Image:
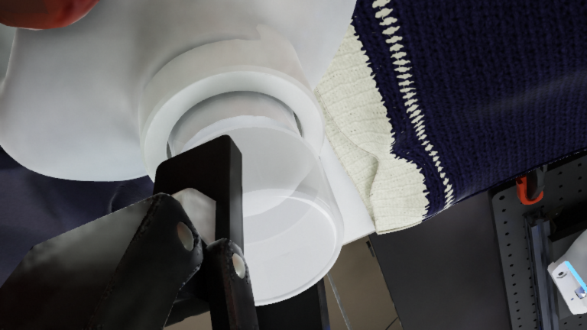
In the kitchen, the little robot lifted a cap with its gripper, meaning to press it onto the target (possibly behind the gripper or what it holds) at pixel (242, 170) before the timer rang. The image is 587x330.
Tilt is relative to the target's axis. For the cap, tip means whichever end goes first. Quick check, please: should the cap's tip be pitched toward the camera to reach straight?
Yes
